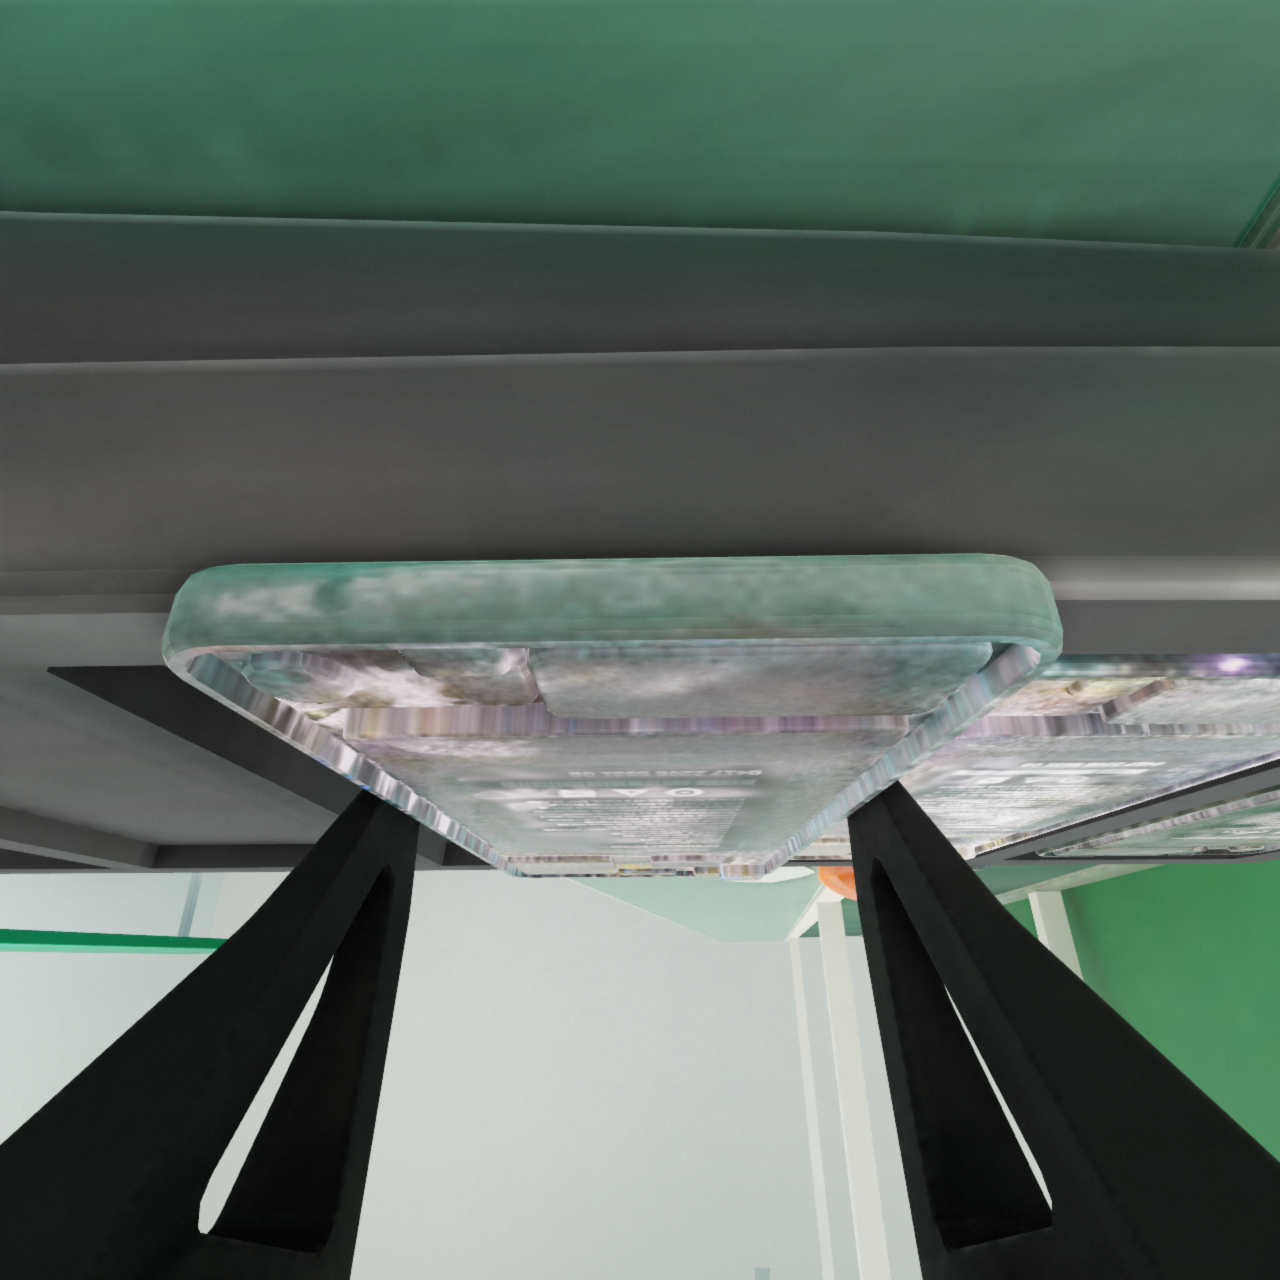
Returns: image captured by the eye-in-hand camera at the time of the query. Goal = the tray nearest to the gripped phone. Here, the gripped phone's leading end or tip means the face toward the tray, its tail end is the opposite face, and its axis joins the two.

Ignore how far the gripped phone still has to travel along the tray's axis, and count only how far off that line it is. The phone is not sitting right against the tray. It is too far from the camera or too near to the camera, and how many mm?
Too near to the camera, by 32.4 mm.

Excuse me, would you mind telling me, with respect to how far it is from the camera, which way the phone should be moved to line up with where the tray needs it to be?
Farther from the camera

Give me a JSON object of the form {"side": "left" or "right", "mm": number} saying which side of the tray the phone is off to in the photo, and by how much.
{"side": "right", "mm": 20.8}
